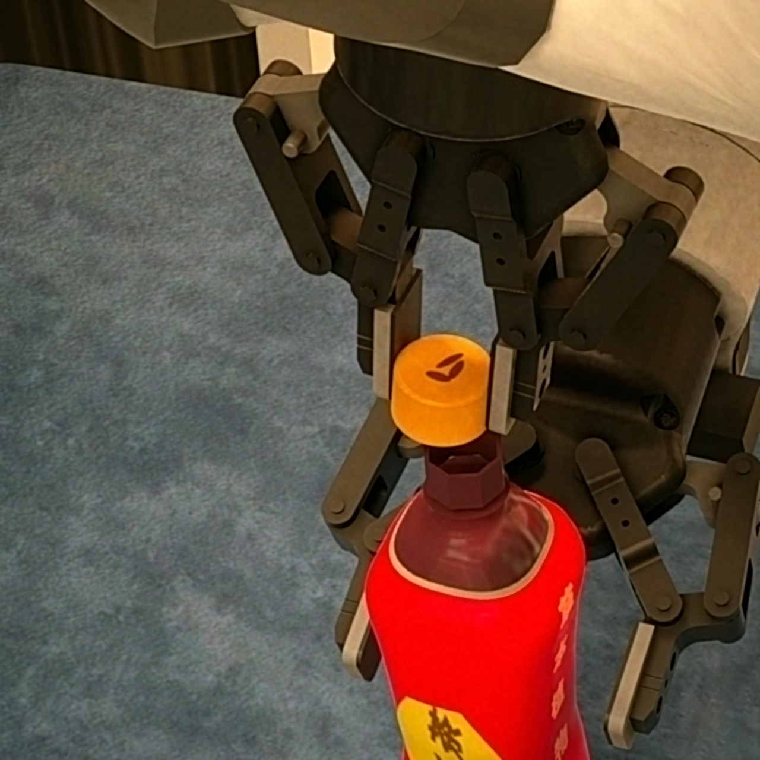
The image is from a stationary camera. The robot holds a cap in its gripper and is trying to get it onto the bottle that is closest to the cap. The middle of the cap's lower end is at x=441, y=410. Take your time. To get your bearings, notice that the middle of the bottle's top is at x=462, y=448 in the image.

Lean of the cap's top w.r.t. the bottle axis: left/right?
Right
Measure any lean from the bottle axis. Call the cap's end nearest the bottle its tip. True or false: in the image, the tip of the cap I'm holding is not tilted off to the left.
False
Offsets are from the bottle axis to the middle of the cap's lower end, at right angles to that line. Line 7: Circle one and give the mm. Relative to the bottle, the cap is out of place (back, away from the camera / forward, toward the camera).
Back, away from the camera, 5.7 mm
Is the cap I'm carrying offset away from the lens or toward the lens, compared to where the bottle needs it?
It's offset away from the lens.
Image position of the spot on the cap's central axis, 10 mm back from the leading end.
x=443, y=387
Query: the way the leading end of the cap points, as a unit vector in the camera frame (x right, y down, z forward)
[-0.03, 0.70, 0.71]
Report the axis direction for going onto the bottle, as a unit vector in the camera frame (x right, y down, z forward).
[0.09, 0.70, 0.71]
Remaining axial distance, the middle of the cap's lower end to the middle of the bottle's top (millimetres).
11.6 mm
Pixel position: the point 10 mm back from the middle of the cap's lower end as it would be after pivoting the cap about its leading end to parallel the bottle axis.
x=439, y=387
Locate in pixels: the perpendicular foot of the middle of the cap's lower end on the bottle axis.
x=459, y=422
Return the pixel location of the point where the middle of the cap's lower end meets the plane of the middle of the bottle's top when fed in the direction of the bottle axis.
x=444, y=437
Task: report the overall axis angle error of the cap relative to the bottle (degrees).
7°
